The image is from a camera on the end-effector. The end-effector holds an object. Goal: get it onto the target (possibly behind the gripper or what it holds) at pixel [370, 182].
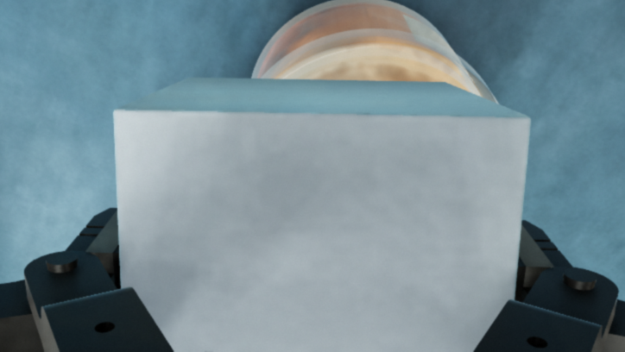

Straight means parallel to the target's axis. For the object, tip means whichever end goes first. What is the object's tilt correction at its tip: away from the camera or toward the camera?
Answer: The tip needs 16° toward the camera.

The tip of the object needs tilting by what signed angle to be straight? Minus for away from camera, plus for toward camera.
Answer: +16°

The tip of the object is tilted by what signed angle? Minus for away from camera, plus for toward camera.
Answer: -16°

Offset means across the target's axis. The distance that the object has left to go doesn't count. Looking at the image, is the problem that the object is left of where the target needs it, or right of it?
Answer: It's left of it.

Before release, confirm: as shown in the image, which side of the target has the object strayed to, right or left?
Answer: Left

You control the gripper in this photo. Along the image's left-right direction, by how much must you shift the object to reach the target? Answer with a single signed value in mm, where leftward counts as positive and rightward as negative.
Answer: -16.8 mm
